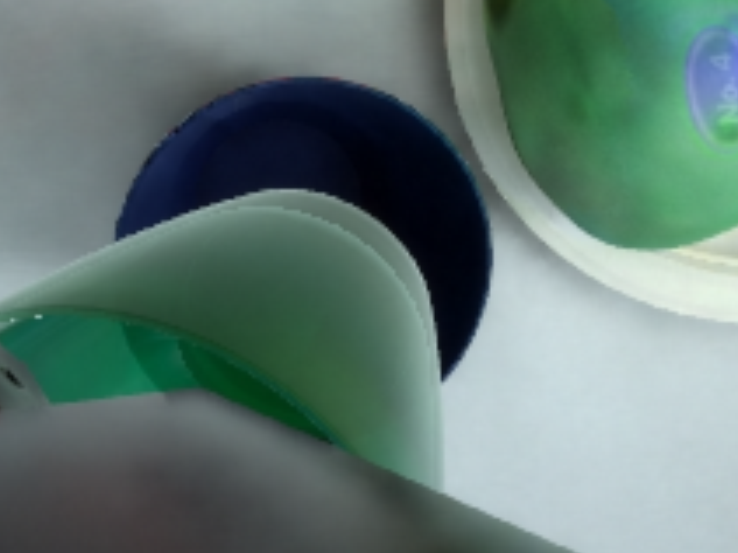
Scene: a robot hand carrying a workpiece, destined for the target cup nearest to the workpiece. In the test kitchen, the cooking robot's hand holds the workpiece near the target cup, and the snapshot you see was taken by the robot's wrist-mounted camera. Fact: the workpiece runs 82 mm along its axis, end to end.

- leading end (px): (300, 312)
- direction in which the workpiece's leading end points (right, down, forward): [0.31, -0.36, 0.88]
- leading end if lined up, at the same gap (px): (312, 290)
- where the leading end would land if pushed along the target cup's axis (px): (292, 289)
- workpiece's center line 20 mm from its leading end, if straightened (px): (310, 346)
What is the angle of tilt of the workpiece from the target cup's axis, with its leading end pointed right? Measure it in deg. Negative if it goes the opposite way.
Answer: 22
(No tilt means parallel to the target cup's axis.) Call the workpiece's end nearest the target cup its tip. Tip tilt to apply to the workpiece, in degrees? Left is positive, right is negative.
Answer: +22°
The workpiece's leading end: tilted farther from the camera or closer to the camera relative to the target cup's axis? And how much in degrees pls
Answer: 4° closer
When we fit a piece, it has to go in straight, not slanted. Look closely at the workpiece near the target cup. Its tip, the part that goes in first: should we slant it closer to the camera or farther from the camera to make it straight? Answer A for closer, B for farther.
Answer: B
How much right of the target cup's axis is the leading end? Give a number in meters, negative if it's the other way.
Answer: -0.0035
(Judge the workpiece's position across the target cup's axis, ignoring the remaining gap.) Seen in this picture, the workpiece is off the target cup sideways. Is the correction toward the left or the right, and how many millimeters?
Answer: Toward the right, 3.5 mm
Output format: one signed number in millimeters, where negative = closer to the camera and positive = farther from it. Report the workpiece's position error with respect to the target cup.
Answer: 3.4
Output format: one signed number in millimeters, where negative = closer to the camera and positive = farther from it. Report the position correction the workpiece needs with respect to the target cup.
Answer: -3.4
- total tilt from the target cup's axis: 23°
